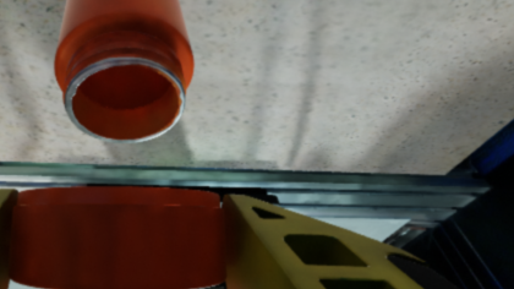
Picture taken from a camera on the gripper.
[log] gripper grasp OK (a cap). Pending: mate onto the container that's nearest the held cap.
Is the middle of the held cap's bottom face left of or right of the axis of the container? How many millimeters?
left, 2 mm

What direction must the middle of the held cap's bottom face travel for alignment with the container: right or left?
right

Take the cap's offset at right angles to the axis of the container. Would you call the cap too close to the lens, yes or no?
Yes

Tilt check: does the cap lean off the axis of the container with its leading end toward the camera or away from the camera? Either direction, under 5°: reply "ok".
toward

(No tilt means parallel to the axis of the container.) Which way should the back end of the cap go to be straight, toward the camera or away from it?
Toward the camera, by 26°.

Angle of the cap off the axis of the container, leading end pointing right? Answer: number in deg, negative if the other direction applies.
2

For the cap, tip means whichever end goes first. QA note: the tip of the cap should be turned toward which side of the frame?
Left

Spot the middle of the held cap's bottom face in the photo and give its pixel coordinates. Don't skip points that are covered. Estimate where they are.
x=119, y=195

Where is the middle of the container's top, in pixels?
x=125, y=106

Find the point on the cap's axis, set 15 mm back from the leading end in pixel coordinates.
x=118, y=260

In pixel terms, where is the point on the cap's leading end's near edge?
x=115, y=186

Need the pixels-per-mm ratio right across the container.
2.9

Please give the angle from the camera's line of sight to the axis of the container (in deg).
47°

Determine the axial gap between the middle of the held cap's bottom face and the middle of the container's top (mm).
36 mm

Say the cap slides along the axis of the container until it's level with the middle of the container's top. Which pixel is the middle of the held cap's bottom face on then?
x=118, y=95

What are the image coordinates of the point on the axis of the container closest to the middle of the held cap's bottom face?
x=127, y=206

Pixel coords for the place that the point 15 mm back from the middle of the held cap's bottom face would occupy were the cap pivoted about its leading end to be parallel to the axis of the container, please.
x=119, y=255
